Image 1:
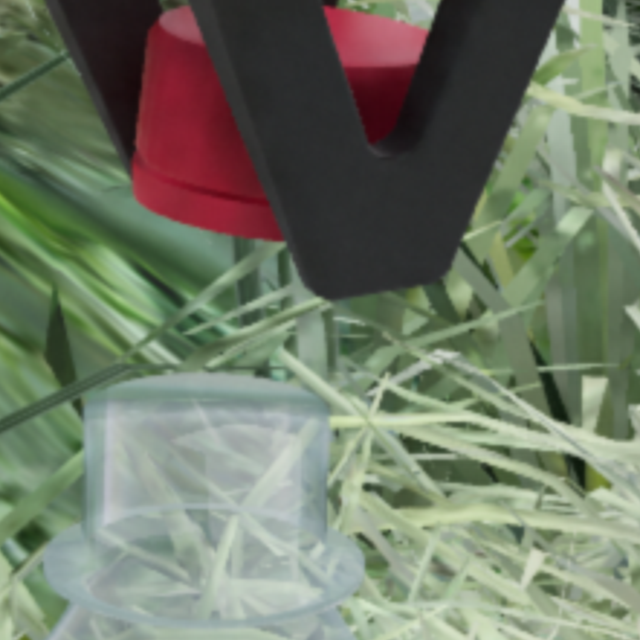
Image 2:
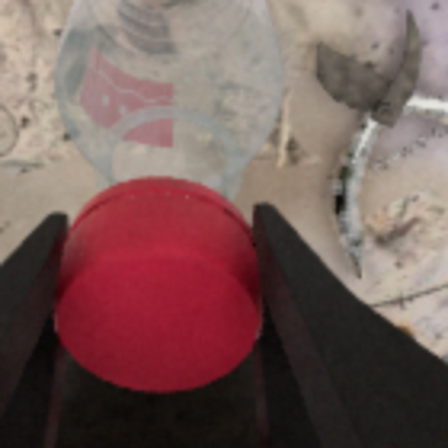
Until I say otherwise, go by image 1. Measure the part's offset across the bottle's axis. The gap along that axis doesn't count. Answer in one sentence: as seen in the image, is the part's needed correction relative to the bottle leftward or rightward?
Its needed correction is leftward.

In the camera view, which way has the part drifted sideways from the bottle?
To the right

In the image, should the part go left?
Yes

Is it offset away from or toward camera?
Away

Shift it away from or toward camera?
Toward

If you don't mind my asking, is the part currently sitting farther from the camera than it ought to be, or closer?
farther

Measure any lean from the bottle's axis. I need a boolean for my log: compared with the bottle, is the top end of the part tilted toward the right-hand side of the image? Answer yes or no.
yes

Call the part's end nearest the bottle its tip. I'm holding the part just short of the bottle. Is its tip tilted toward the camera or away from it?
Toward the camera.

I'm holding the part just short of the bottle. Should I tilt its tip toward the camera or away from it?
Away from the camera.

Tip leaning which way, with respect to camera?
Toward the camera.
